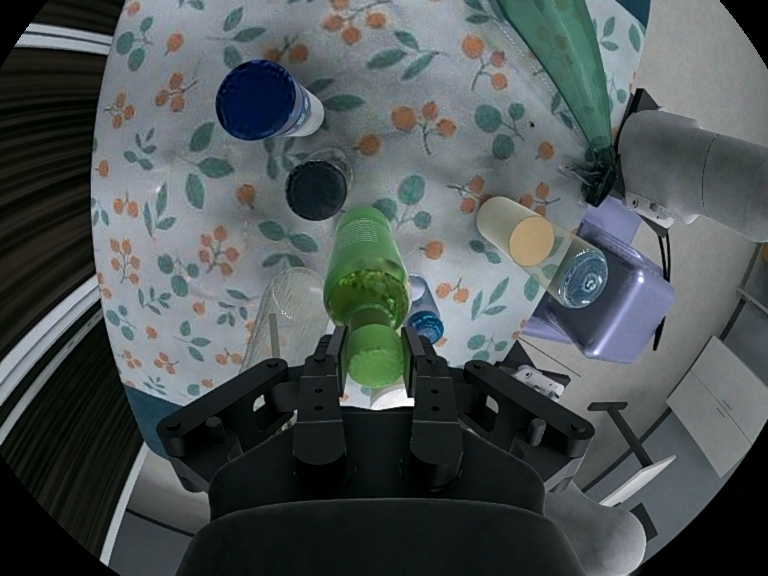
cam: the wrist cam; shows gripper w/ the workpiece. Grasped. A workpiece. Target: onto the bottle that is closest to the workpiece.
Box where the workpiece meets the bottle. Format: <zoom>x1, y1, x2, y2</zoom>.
<zoom>320, 280, 430, 390</zoom>
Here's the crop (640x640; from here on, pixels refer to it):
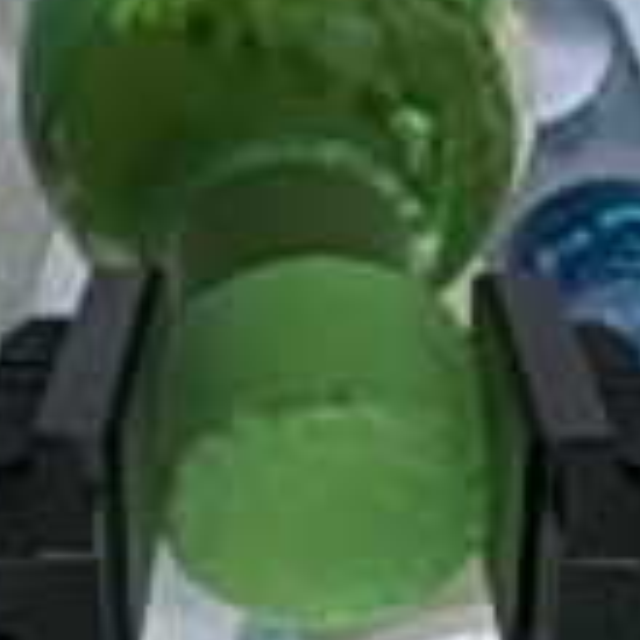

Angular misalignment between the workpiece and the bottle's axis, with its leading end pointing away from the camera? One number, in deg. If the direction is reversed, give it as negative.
-1

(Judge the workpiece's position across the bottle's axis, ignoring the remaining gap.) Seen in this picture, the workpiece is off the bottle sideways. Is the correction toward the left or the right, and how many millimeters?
Toward the left, 1.7 mm

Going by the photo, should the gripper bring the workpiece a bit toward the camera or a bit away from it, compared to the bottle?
A bit away from the camera, 4.7 mm.

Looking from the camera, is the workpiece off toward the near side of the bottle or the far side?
Near side

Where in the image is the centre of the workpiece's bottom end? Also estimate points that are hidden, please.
(317, 383)

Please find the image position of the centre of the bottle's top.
(298, 369)

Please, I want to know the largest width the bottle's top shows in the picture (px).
268

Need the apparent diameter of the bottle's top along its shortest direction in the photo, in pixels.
206

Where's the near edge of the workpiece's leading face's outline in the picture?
(307, 256)

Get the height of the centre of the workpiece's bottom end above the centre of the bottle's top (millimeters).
8.0

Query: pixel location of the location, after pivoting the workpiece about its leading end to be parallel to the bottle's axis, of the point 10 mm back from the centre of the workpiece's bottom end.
(323, 455)

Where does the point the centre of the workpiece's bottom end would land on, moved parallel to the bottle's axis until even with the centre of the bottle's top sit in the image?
(312, 329)

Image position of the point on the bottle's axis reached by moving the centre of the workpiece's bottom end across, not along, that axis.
(302, 423)
